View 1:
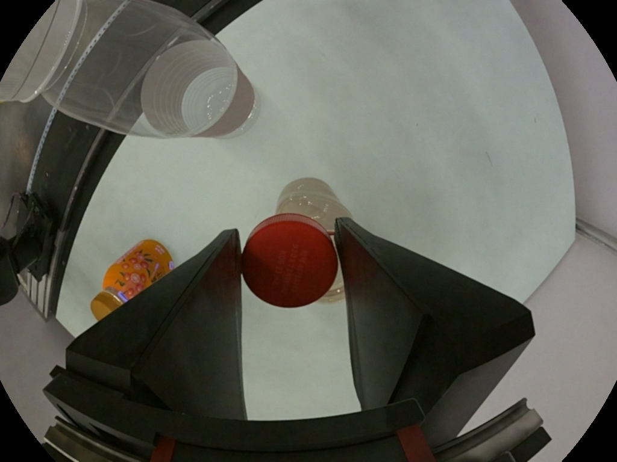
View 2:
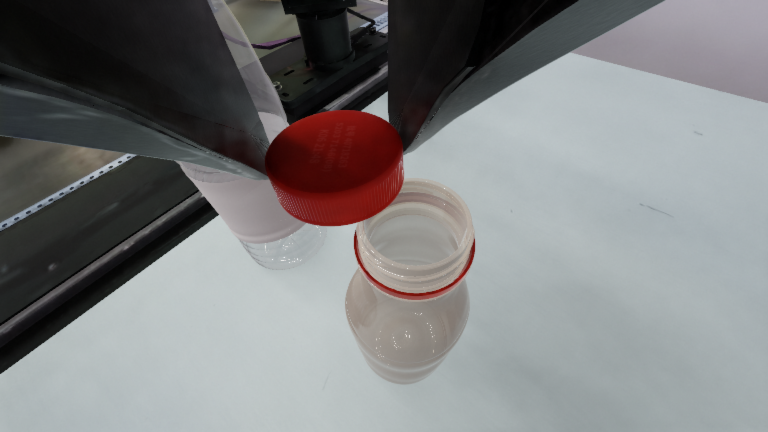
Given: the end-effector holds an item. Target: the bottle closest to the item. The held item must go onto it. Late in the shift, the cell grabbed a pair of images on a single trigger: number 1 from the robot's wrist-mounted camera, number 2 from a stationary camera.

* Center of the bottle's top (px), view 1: (331, 279)
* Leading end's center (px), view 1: (289, 257)
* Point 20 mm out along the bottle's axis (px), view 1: (337, 304)
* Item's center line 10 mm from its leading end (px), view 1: (289, 267)
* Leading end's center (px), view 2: (340, 176)
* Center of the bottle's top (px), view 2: (414, 218)
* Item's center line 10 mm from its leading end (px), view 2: (334, 150)
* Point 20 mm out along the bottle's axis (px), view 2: (418, 171)
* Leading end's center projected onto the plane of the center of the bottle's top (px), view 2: (343, 189)
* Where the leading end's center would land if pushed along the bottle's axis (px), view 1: (289, 250)
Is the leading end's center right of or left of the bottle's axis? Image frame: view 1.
Left
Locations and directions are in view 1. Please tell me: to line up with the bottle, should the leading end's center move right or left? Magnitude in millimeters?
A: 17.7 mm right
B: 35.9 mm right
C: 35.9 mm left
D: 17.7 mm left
A
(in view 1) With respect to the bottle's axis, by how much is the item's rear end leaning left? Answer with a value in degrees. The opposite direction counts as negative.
-0.7
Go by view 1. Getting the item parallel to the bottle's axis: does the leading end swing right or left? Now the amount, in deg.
Right, 0.7°
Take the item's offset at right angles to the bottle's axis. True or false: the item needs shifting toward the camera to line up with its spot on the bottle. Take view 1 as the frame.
False
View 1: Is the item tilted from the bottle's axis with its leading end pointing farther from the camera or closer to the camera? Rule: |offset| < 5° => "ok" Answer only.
ok
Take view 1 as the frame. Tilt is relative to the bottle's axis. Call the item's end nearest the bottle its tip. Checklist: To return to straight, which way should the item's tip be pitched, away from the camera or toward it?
The tip should be pitched 3.6° toward the camera.
